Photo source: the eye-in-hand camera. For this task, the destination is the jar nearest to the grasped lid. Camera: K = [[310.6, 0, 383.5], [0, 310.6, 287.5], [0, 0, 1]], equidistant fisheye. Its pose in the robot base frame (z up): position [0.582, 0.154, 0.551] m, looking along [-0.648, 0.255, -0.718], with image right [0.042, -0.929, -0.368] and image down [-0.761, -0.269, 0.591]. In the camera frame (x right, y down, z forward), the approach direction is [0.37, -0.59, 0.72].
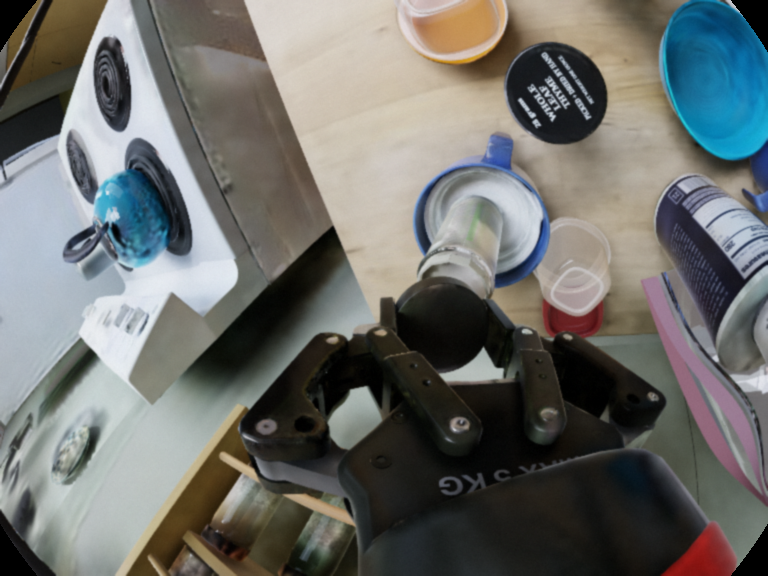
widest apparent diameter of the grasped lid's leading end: 94 px
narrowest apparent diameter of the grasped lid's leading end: 84 px
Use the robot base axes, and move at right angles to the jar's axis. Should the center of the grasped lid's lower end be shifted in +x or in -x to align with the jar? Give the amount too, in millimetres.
+x, 1 mm
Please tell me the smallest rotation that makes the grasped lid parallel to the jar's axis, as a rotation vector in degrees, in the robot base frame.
[-21, -23, 0]
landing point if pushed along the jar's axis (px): [448, 293]
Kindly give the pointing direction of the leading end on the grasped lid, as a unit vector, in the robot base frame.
[-0.39, 0.35, -0.85]
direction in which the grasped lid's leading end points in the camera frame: [-0.03, -0.31, 0.95]
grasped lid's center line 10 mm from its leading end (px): [441, 330]
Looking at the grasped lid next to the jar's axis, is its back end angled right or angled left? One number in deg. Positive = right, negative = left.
19
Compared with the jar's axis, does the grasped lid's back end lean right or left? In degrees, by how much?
right, 19°
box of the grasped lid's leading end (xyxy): [390, 276, 482, 362]
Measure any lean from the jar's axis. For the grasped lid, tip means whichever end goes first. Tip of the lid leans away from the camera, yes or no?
Yes
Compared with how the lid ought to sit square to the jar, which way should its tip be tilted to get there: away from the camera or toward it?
Toward it
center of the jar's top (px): [451, 292]
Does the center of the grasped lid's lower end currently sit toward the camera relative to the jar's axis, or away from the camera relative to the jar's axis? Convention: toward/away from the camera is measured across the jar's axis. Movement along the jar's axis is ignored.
away
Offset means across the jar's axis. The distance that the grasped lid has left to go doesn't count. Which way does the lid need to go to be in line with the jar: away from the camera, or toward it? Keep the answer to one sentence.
It needs to go toward the camera.
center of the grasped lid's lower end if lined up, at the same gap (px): [441, 321]
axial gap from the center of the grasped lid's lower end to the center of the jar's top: 25 mm
